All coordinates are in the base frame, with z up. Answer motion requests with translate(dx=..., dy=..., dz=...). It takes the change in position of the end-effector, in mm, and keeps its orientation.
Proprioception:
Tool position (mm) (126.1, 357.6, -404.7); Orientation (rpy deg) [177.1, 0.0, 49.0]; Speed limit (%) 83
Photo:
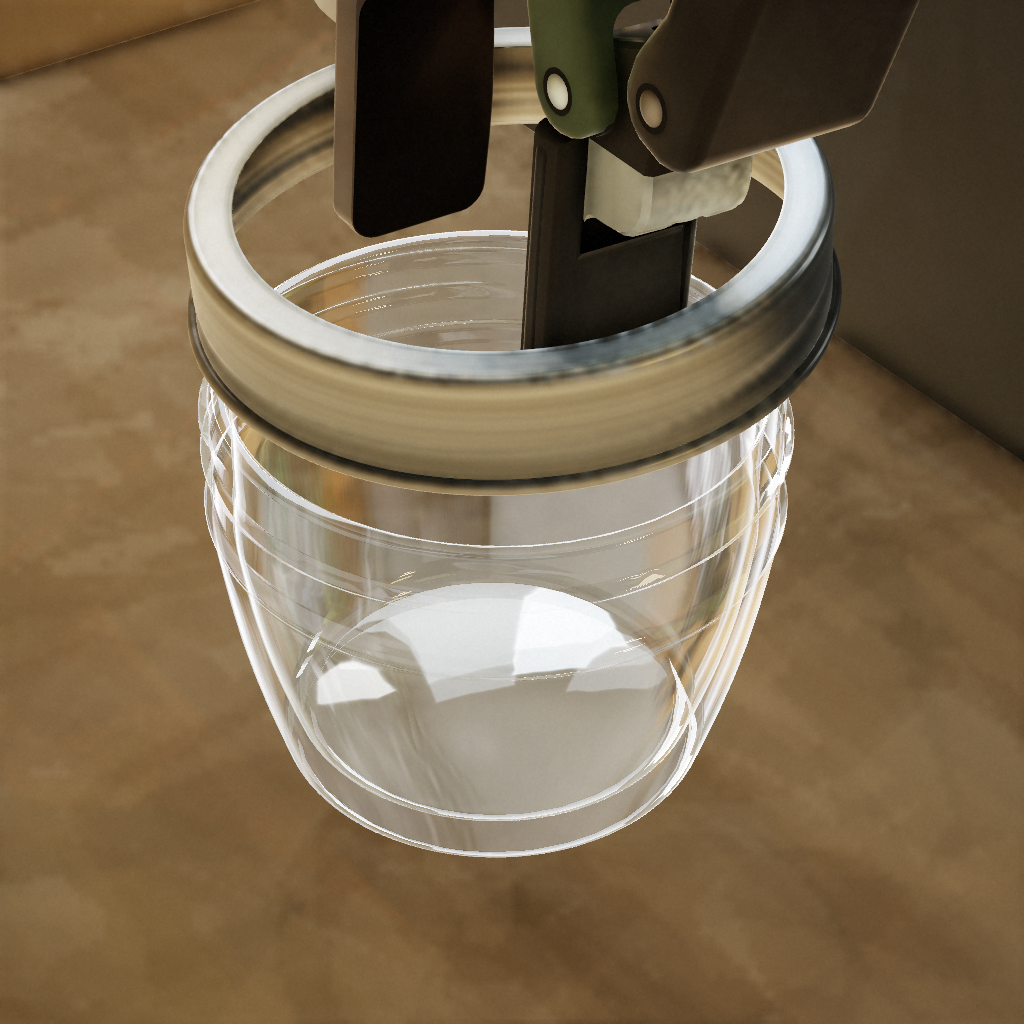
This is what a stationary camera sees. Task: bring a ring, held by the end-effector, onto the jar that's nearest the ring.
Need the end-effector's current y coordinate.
357.6 mm
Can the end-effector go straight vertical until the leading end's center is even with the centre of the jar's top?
translate(dx=0.0, dy=0.0, dz=-21.4)
